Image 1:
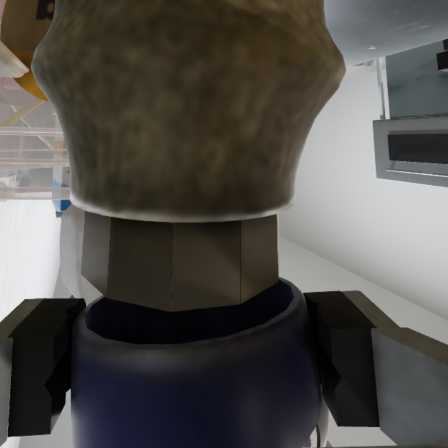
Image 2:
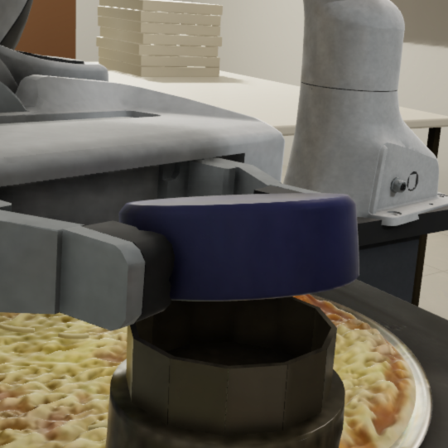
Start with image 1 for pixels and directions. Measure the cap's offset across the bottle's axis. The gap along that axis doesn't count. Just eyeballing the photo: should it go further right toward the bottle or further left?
It should go further left.
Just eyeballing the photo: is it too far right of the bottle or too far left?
It's too far right.
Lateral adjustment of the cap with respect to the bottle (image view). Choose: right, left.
Left
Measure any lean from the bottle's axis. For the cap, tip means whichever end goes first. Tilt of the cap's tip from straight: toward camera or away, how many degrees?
Away, 11°
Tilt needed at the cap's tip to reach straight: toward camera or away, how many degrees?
Toward, 11°
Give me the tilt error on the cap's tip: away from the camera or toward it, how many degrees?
Away from the camera, 11°
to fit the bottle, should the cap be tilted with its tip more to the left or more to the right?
right
